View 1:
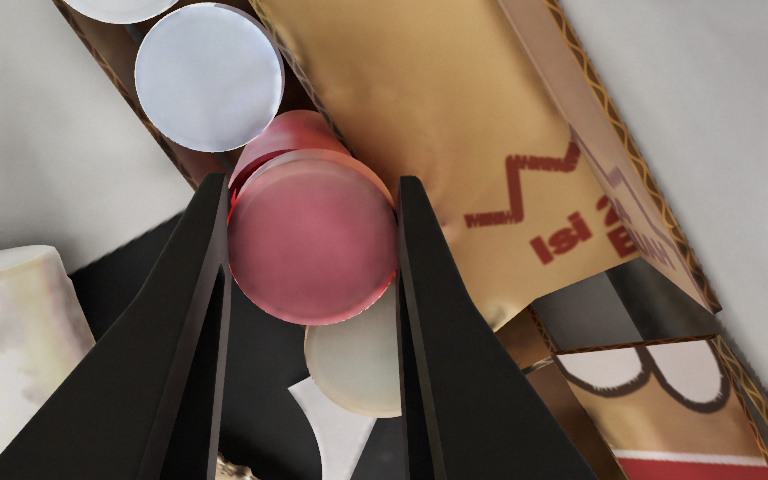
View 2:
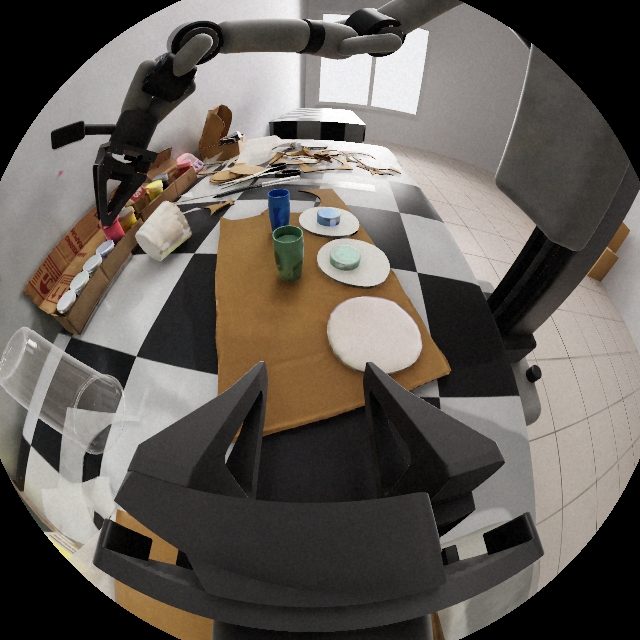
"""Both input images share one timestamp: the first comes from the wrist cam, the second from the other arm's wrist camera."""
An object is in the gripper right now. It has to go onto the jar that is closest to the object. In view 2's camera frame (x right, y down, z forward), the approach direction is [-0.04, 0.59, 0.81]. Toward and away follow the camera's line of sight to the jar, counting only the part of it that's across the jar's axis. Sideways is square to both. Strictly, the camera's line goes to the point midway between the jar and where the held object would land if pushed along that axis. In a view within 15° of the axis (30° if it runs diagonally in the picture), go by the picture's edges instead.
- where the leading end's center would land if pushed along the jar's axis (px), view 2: (110, 222)
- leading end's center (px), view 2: (110, 221)
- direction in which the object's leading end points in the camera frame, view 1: [-0.03, -0.30, 0.95]
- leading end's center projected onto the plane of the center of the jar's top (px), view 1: (315, 228)
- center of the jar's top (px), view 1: (293, 216)
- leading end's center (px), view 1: (315, 230)
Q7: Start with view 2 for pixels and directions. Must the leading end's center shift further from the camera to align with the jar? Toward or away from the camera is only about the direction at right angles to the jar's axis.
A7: no
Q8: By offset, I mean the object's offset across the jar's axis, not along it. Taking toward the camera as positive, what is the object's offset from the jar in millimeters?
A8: -4.1 mm
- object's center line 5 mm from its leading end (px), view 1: (313, 238)
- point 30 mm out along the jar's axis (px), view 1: (284, 273)
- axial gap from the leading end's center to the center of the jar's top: 0.15 cm
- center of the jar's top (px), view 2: (109, 224)
